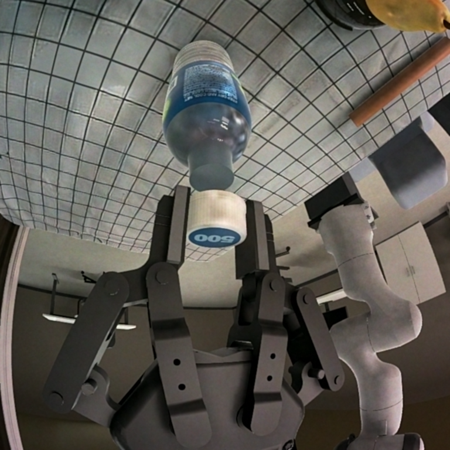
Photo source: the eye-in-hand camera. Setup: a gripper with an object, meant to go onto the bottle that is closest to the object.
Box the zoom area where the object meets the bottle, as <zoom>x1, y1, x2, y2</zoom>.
<zoom>140, 150, 270, 280</zoom>
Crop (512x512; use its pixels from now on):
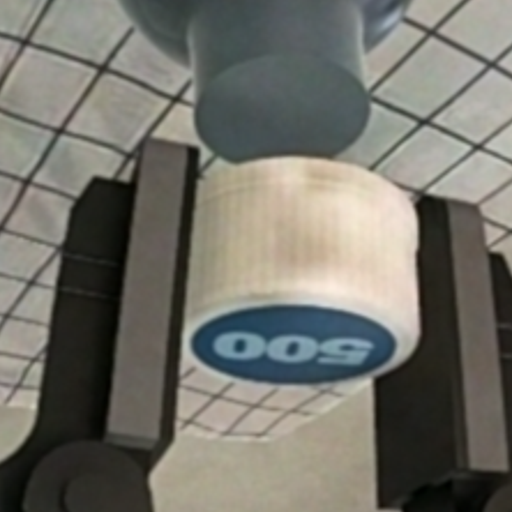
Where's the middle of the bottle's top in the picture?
(282, 117)
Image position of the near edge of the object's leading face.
(287, 156)
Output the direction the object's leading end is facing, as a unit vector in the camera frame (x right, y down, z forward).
[-0.01, -0.90, 0.44]
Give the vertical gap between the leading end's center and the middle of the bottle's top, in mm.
19
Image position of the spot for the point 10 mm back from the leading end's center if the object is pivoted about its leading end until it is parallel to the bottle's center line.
(301, 293)
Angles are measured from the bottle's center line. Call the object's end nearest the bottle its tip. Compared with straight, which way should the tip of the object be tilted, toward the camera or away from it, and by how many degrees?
Away from the camera, 3.2°
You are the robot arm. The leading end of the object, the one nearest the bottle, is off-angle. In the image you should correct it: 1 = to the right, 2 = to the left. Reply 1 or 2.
2
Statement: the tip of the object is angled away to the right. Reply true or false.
true
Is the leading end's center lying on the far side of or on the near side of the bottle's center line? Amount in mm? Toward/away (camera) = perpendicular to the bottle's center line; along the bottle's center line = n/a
0 mm
